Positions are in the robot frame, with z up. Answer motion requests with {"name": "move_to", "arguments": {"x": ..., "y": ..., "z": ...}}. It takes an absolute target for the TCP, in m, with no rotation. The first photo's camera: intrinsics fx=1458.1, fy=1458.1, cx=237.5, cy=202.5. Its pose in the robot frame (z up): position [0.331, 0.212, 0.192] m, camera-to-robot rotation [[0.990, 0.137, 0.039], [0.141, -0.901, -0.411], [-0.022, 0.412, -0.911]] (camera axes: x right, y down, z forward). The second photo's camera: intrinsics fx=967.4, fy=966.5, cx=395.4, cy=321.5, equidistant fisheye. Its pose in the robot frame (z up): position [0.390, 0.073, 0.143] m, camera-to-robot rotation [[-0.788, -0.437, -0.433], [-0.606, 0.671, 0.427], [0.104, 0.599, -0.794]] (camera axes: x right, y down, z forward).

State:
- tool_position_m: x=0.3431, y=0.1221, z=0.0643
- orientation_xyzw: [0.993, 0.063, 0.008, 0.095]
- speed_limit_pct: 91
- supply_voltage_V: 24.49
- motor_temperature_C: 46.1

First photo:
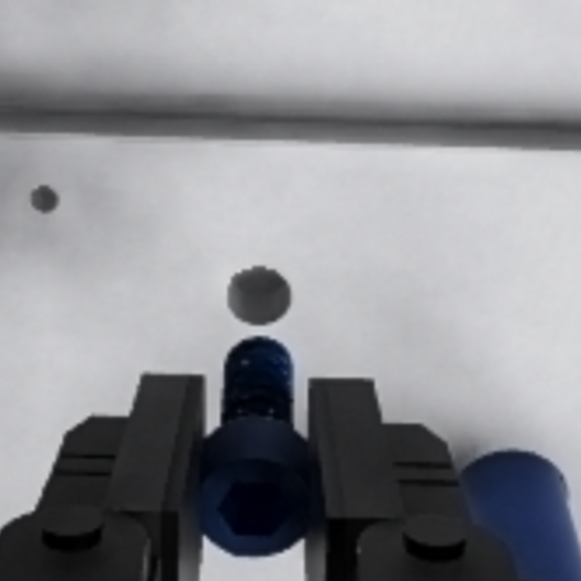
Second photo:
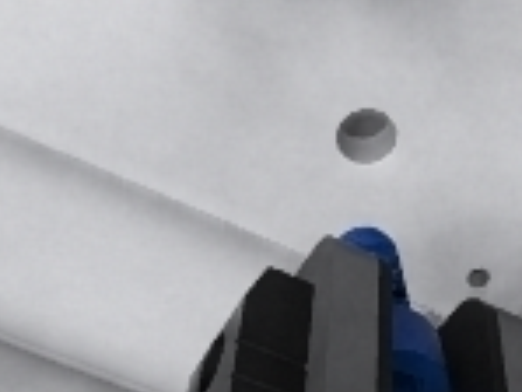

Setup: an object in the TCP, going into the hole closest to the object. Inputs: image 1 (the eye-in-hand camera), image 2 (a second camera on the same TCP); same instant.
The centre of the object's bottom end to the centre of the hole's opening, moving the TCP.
{"name": "move_to", "arguments": {"x": 0.3435, "y": 0.1177, "z": 0.0386}}
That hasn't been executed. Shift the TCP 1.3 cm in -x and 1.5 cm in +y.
{"name": "move_to", "arguments": {"x": 0.3301, "y": 0.1371, "z": 0.0643}}
